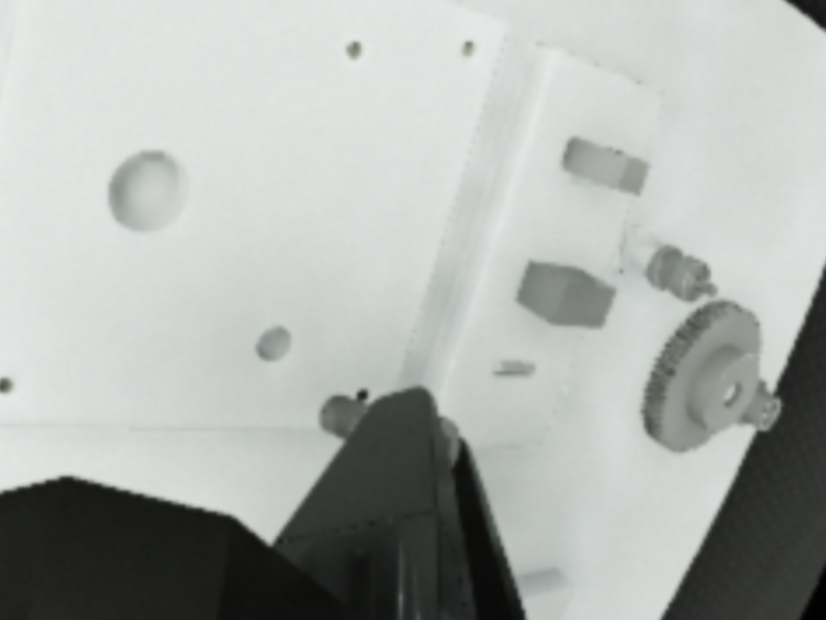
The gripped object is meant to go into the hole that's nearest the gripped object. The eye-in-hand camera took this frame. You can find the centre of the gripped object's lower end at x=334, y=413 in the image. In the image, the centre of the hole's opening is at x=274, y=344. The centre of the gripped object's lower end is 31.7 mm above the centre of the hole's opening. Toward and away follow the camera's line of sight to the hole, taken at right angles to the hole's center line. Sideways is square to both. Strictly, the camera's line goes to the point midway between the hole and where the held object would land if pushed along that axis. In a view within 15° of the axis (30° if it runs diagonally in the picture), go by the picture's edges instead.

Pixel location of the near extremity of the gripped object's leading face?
x=323, y=402
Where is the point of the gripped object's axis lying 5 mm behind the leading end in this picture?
x=351, y=419
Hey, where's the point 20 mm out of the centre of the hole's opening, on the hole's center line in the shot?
x=312, y=384
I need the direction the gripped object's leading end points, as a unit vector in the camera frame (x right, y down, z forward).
[-0.71, -0.16, 0.68]
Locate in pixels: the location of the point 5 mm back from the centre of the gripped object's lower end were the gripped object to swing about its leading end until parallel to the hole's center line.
x=345, y=425
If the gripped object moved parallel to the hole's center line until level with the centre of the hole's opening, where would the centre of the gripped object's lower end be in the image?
x=271, y=346
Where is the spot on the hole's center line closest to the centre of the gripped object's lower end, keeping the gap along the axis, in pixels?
x=337, y=411
